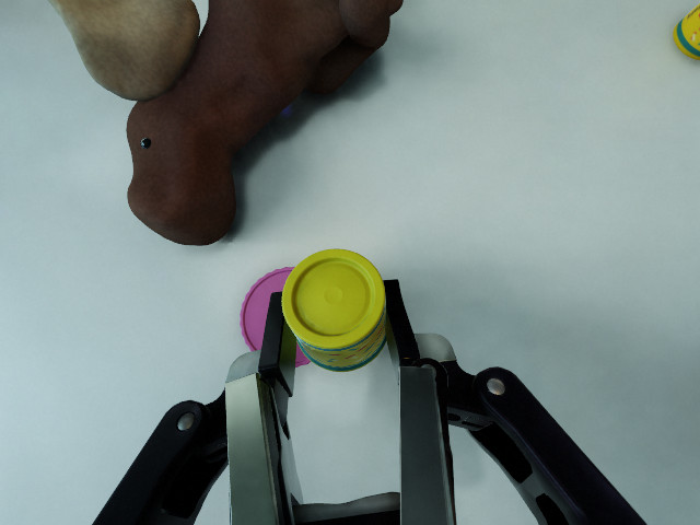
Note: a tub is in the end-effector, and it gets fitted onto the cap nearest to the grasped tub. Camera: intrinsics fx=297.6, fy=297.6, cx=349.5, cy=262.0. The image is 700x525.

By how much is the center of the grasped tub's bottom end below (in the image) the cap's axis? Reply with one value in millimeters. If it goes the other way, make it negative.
3.4
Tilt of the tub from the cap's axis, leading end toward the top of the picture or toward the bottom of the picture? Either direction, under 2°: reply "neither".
Down
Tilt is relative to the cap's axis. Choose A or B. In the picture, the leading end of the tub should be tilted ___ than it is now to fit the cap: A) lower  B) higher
B
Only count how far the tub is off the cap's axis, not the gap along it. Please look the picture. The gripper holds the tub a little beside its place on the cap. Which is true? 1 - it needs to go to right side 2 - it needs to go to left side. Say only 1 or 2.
2
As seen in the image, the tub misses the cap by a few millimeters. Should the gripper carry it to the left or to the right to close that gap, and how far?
To the left, 26.9 mm
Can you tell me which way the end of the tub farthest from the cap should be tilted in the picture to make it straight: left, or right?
Right
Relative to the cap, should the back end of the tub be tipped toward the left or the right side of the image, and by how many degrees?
Toward the right side, 7 degrees
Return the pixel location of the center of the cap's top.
[291, 315]
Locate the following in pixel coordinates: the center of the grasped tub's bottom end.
[342, 322]
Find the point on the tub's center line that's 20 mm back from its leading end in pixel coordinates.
[339, 312]
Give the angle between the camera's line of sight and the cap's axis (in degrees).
7
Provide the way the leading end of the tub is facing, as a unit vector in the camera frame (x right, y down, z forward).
[0.05, 0.40, 0.91]
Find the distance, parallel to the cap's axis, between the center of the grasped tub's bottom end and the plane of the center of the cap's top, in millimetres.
Can't tell exactly when looking along the axis: roughly 0 to 16 mm. A look from the side would settle it.
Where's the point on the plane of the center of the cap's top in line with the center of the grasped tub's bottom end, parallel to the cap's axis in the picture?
[341, 322]
